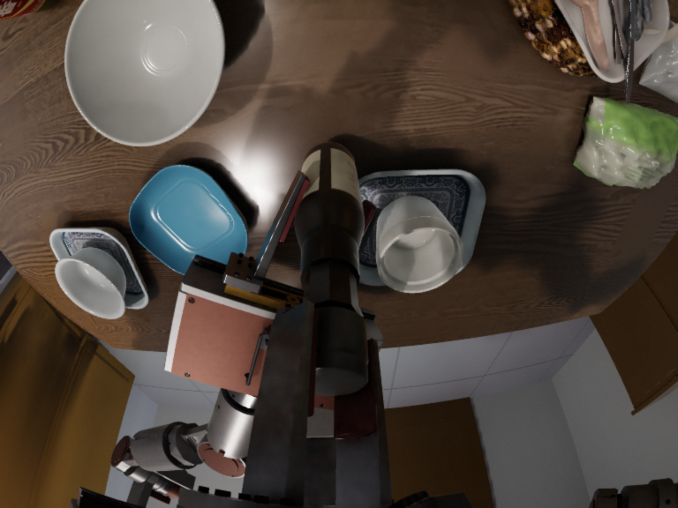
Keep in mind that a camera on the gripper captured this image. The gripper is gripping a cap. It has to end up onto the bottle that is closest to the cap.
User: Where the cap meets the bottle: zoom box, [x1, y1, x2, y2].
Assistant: [260, 270, 400, 410]
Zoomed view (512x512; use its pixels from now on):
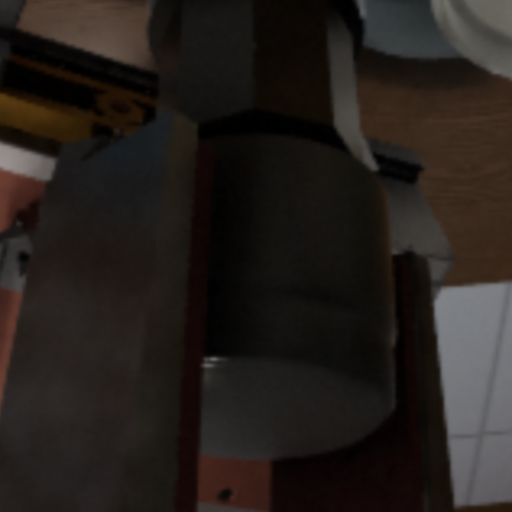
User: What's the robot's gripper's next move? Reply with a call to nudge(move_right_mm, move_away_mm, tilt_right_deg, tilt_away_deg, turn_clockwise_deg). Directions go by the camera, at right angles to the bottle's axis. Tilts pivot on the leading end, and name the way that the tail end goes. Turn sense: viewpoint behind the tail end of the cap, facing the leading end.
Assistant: nudge(0.2, 0.3, 2, -3, 0)
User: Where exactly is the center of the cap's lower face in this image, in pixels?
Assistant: (257, 209)
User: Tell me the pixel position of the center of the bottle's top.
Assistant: (258, 175)
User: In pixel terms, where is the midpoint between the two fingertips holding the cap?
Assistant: (244, 233)
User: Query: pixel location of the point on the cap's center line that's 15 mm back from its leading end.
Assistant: (255, 320)
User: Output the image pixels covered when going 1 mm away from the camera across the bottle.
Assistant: 4.9
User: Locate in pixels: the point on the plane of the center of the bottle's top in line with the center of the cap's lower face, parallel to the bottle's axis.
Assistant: (257, 174)
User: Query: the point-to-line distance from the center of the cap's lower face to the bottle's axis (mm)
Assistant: 0
